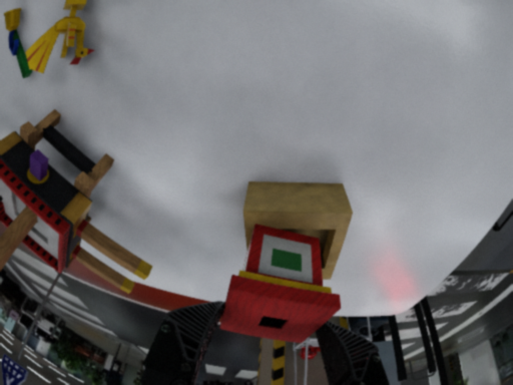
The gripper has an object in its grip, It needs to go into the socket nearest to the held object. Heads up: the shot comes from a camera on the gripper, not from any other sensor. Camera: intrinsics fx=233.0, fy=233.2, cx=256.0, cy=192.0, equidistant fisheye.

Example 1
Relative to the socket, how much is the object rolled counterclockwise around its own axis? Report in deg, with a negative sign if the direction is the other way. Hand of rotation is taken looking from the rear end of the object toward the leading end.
-14
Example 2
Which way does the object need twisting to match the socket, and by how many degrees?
Counterclockwise, 14°
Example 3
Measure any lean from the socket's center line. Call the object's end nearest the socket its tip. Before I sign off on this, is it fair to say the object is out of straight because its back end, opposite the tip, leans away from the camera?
No
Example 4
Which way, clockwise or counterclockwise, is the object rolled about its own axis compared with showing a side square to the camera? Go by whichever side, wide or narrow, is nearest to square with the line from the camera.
Clockwise
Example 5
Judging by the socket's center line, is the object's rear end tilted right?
No
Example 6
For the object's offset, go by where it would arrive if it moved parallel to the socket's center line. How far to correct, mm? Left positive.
-17.9 mm
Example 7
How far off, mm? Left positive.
17.9 mm
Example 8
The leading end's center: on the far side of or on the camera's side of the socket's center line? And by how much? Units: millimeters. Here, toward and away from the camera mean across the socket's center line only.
Camera's side, 2.4 mm
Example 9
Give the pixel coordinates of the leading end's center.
(279, 251)
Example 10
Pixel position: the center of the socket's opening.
(299, 250)
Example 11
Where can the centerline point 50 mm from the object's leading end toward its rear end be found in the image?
(274, 301)
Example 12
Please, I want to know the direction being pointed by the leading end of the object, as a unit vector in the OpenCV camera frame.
[0.13, -0.56, 0.82]
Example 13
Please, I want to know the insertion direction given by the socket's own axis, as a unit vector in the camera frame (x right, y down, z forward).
[0.08, -0.60, 0.80]
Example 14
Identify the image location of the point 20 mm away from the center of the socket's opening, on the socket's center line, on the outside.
(300, 269)
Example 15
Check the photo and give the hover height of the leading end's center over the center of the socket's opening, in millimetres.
2.3 mm
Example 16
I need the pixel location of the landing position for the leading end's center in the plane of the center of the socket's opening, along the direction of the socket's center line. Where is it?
(279, 249)
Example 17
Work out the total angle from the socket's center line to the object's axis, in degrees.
3°
